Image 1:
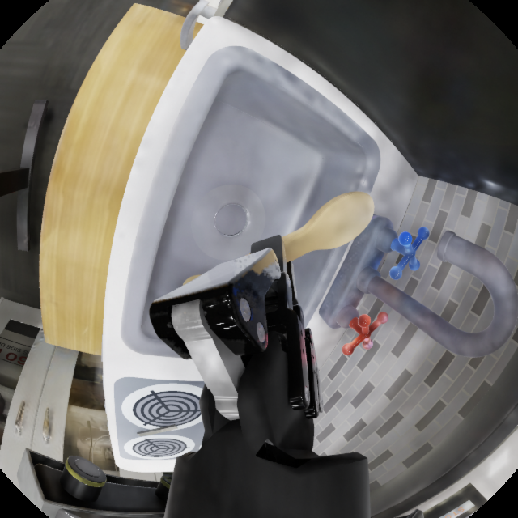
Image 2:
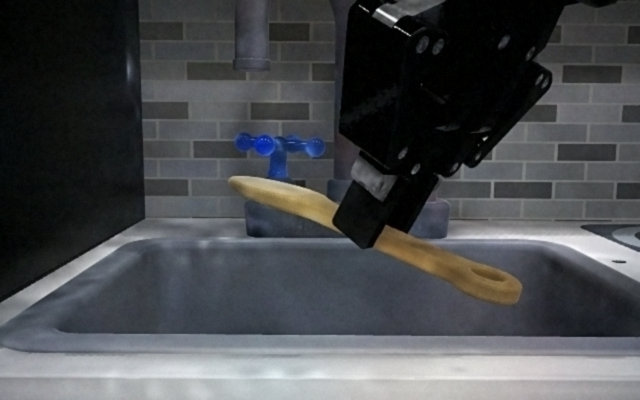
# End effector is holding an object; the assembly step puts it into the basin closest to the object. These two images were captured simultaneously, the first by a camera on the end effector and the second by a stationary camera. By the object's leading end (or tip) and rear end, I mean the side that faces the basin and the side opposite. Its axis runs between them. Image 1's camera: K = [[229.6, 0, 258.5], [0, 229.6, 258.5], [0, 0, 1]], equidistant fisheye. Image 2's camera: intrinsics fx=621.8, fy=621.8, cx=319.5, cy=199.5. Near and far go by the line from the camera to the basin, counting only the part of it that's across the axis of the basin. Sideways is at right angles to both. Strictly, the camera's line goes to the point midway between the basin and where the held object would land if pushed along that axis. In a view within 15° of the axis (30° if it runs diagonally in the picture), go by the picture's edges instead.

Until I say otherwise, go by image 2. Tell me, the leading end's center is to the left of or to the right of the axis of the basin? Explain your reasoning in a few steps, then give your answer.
Leading end at x=353, y=233, basin at x=355, y=276
Gap along the axis ≈ 19.6 mm
Pushed straight in, it lands at x=352, y=275
Its miss has a component of 3.2 px to the left
Scale that way ≈ 2.16 px/mm
Offset = 3.2 / 2.16 = 1.5 mm
=> left
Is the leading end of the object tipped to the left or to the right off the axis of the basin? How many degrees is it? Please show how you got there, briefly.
Leading end at x=353, y=233
10 mm back along its center line: x=358, y=213
If it were straight, that would be at x=353, y=212
The difference has a component of 5.2 px to the right
At about 2.19 px/mm, that's 5.2 / 2.19 = 2.4 mm
Its rear end leans asin(2.4 / 10) = 14° that way, so its leading end points to the left
=> left, 14 degrees
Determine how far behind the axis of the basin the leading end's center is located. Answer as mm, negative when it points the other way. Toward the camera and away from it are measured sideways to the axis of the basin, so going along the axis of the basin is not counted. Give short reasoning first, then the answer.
Image 2: leading end at x=353, y=233, basin at x=355, y=276
Image 1: leading end at x=280, y=248, basin at x=265, y=240
Let g be the gap along the axis, d the offset away from image 2's camera, and s the offset to the right in image 2
s ≈ -1.5 mm
In image 2 it looks 19.4 mm out along the axis: 0.97 g + 0.25 d = 19.4
In image 1 it looks 11.7 mm out along the axis: 0.53 g + 0.82 d + 0.2 s = 11.7
Solving: g = 19.5 mm, d = 2.0 mm
=> 2.0
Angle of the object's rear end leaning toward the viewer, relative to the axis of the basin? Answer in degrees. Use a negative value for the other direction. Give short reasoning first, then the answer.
If it were straight, the object would be seen about 79° from end-on
It's seen about 76° from end-on
Its rear end leans 79 - 76 = 3° toward the viewer, so its leading end points away from the viewer
=> 3
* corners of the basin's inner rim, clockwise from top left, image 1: x=231, y=58, x=375, y=157, x=283, y=350, x=136, y=342
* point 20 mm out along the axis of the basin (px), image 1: x=277, y=249
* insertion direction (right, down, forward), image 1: [-0.40, -0.39, 0.83]
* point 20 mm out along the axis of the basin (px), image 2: x=356, y=233
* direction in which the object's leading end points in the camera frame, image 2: [-0.24, 0.95, 0.21]
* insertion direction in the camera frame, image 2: [-0.01, 0.99, 0.13]
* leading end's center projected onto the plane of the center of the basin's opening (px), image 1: x=268, y=239
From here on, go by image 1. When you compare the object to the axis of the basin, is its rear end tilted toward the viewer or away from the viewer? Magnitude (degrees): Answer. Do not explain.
toward, 1 degree
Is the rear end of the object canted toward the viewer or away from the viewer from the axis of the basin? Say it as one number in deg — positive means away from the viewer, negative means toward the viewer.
-1
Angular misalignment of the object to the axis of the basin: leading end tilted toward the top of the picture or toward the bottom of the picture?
up
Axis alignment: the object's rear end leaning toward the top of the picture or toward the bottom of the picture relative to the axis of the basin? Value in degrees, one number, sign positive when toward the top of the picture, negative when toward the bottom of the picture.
-14
